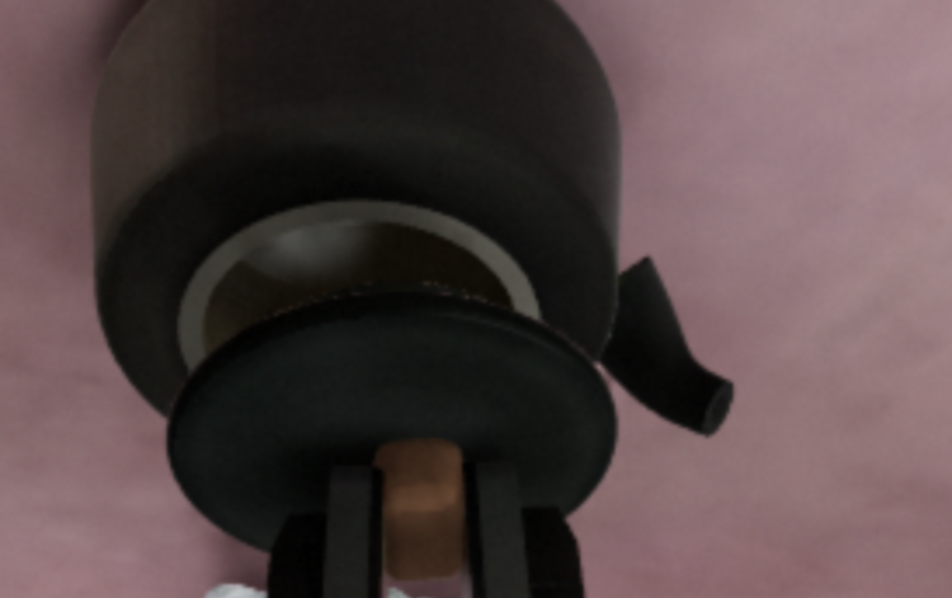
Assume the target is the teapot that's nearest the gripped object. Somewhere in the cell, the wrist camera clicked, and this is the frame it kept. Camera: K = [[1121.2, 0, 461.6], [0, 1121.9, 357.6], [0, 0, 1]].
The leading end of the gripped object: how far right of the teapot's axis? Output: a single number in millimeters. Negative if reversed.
4.6

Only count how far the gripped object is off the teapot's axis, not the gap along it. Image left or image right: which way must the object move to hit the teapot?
Image left

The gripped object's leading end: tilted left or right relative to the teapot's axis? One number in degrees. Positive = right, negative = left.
0

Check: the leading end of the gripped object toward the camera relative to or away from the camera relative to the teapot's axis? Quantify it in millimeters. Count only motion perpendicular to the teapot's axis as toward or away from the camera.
Toward, 12.0 mm

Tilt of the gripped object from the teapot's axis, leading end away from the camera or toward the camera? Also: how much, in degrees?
Toward, 3°
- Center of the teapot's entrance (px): [361, 343]
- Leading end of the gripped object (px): [392, 384]
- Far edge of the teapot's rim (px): [364, 443]
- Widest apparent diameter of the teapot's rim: 316 px
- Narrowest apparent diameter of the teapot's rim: 219 px
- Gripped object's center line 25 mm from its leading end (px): [398, 535]
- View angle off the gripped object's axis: 51°
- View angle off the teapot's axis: 46°
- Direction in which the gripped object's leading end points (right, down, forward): [-0.07, -0.76, 0.65]
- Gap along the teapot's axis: 20.0 mm
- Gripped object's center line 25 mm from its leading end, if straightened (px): [397, 530]
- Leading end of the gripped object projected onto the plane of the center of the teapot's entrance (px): [390, 288]
